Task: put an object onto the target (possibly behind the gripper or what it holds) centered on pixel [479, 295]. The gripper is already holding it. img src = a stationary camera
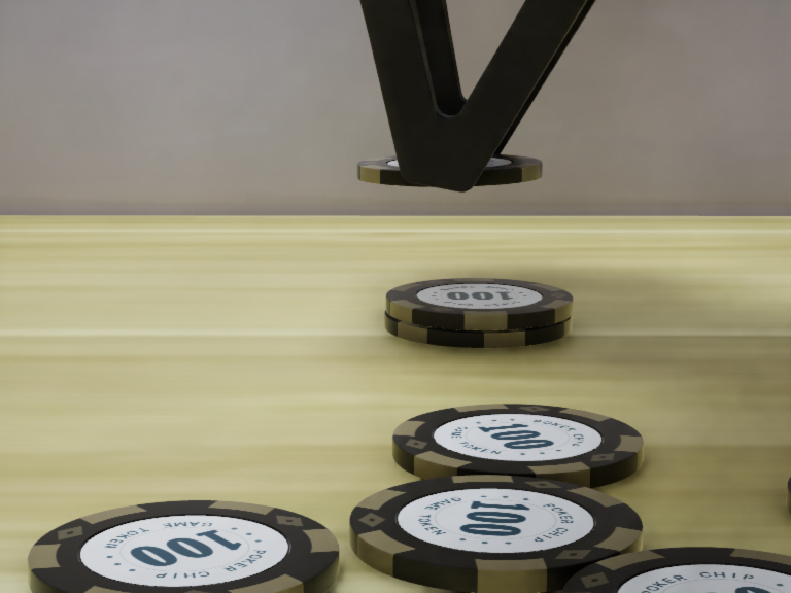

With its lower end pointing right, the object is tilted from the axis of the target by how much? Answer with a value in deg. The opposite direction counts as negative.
1.1
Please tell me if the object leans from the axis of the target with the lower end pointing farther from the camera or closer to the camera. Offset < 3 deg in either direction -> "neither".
neither
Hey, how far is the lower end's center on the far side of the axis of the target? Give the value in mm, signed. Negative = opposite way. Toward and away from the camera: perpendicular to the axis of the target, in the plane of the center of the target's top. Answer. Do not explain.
8.8
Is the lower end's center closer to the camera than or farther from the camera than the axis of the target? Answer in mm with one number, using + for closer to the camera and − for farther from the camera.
-8.8
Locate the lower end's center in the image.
(449, 177)
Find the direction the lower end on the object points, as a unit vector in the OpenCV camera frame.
[0.01, 0.98, 0.17]
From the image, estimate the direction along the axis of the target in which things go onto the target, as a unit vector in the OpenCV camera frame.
[0.00, 0.98, 0.20]
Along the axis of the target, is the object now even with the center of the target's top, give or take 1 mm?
No
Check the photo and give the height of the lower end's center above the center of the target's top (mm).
24.3
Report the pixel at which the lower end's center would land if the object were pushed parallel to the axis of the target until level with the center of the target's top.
(448, 287)
